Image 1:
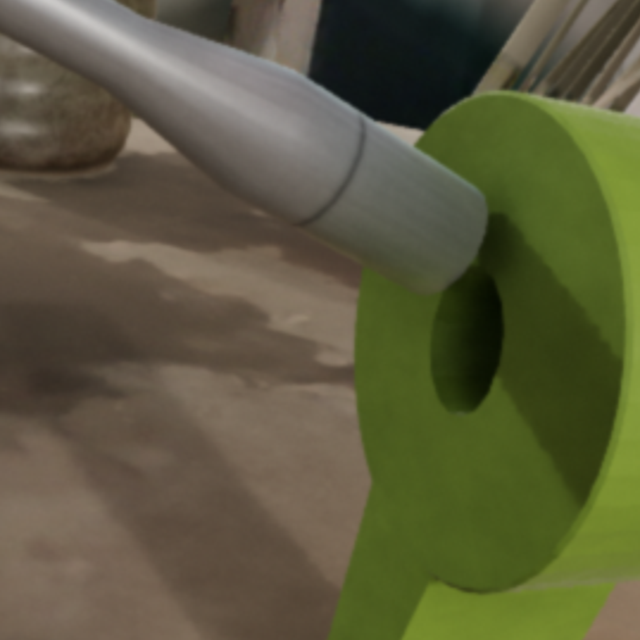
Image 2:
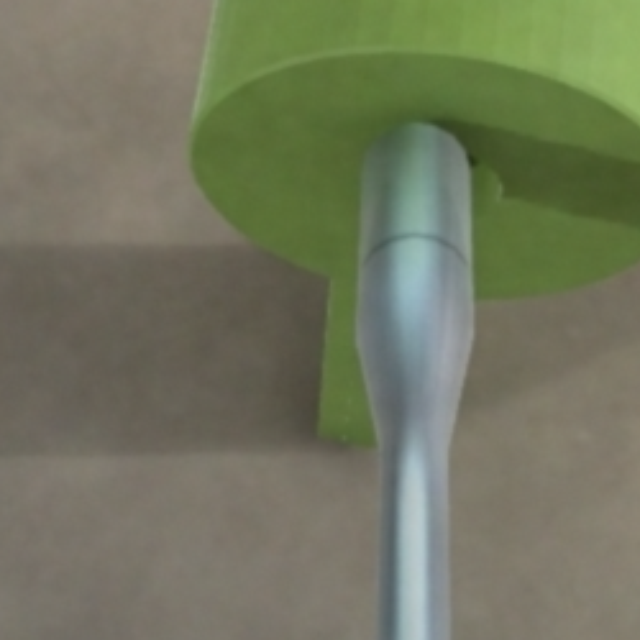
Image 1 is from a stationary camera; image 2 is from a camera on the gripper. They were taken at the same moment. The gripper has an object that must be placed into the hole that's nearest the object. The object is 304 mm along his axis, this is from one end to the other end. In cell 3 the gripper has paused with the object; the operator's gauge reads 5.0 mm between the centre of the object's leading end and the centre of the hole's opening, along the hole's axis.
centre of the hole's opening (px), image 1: (464, 340)
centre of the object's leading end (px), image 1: (445, 240)
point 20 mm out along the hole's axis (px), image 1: (321, 332)
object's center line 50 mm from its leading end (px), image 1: (99, 54)
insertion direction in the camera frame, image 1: [0.91, 0.04, 0.41]
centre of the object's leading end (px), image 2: (415, 170)
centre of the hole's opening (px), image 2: (436, 186)
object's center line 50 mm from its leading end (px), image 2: (412, 474)
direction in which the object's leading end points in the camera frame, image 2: [-0.04, -0.58, 0.81]
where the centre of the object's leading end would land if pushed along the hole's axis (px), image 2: (420, 135)
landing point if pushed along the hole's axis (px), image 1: (479, 244)

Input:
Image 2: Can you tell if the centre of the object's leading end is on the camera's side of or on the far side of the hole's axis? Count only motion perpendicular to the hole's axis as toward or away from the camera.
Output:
camera's side

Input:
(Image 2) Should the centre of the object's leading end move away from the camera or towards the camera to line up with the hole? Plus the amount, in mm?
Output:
away, 12.1 mm

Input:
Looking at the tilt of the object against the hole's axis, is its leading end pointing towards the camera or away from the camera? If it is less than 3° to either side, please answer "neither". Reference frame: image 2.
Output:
away

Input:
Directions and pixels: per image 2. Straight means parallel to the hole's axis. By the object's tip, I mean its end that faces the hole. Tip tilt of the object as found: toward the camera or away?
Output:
As found, the tip is tilted 20° away from the camera.

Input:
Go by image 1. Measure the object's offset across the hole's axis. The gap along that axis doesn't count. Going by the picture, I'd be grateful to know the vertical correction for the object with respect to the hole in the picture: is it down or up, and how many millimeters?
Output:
Down, 12.3 mm
